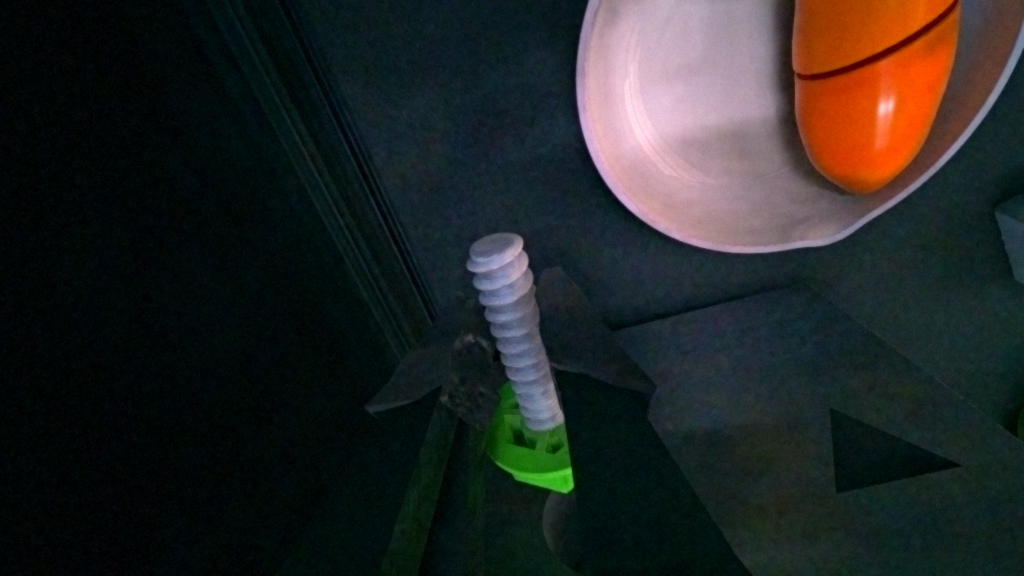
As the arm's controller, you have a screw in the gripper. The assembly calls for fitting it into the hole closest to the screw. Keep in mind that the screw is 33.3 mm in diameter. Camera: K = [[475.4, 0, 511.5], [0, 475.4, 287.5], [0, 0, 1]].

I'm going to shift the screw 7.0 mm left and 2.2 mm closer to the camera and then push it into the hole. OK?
Not yet. That move goes the wrong way. Swing the screw's tail end 4.9° farther from the camera, pivoting on its leading end. Move the screw 7.0 mm right and 2.2 mm closer to the camera. Then push it straight in.
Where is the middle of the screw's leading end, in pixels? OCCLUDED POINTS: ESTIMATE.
(557, 446)
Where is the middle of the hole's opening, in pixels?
(605, 513)
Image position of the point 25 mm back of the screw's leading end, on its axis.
(534, 376)
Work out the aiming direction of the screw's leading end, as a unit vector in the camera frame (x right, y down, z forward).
[0.26, 0.81, 0.52]
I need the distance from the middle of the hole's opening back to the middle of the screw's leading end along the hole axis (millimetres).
26.3
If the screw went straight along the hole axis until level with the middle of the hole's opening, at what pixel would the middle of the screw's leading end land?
(578, 513)
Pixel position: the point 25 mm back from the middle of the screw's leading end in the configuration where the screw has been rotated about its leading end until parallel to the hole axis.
(533, 370)
